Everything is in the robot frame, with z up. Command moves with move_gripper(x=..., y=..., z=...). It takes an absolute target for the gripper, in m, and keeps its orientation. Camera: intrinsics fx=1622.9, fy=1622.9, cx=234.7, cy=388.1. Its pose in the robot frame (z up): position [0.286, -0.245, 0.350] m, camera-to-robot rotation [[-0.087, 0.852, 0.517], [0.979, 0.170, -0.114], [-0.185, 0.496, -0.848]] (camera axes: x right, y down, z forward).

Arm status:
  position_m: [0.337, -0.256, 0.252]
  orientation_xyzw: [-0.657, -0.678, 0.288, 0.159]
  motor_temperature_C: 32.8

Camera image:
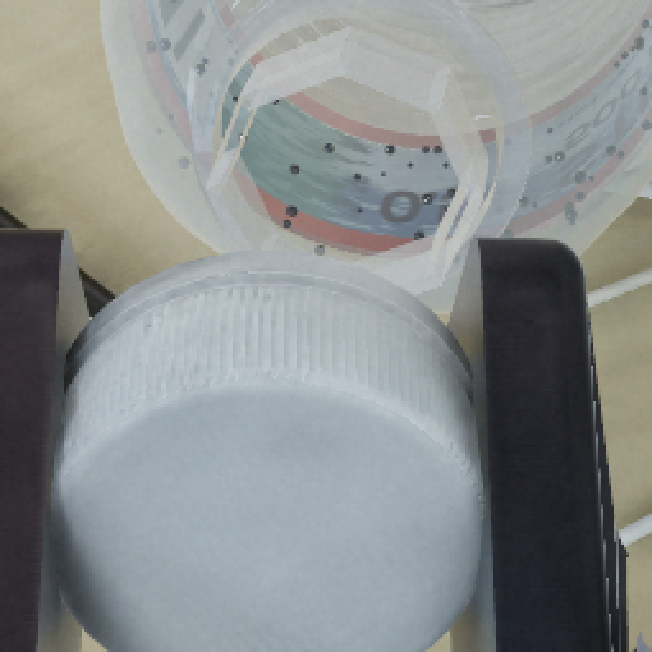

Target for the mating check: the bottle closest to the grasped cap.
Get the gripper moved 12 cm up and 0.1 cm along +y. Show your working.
Now at [0.337, -0.256, 0.252]
Move by [0.000, 0.001, 0.120]
x: 0.337 + 0.000 = 0.337
y: -0.256 + 0.001 = -0.255
z: 0.252 + 0.120 = 0.372
Answer: move_gripper(x=0.337, y=-0.255, z=0.372)
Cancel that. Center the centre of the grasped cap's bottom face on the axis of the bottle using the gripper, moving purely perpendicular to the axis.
move_gripper(x=0.335, y=-0.256, z=0.252)
